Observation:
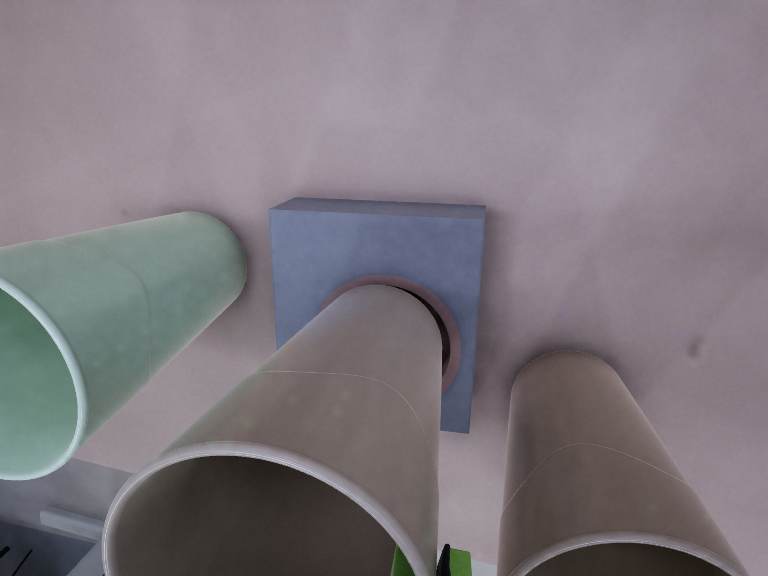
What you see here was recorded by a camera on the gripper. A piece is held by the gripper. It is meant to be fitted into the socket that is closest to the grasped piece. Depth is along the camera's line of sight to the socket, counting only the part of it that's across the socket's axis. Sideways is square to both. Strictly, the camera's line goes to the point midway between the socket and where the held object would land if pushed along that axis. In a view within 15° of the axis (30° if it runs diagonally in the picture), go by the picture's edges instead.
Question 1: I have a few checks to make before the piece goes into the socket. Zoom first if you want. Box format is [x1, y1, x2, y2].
[140, 126, 590, 576]
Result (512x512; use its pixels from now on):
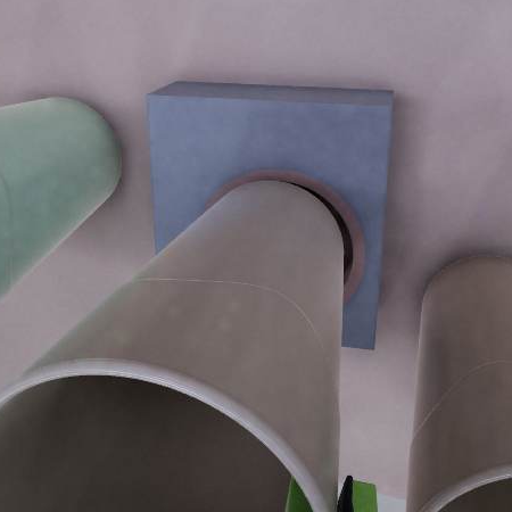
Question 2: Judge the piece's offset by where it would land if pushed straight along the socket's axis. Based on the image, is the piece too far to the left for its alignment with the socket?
Yes
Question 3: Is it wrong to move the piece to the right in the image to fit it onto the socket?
No
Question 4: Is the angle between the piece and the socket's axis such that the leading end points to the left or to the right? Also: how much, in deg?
0°
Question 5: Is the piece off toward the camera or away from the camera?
toward the camera
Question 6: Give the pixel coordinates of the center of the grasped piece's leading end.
[273, 246]
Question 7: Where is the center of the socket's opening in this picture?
[279, 250]
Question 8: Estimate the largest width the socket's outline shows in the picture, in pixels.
147
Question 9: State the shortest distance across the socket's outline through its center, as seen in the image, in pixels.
131
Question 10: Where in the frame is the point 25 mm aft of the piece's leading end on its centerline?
[262, 269]
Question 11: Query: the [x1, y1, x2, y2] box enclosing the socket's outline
[208, 180, 353, 315]
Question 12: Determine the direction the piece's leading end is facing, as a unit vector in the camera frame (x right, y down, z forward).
[0.19, -0.31, 0.93]
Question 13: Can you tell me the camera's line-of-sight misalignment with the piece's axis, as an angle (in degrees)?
27
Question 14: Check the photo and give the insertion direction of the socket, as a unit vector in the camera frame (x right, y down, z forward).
[0.19, -0.32, 0.93]
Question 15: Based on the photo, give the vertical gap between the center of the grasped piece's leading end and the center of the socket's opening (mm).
5.3
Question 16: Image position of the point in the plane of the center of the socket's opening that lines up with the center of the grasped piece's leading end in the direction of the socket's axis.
[275, 241]
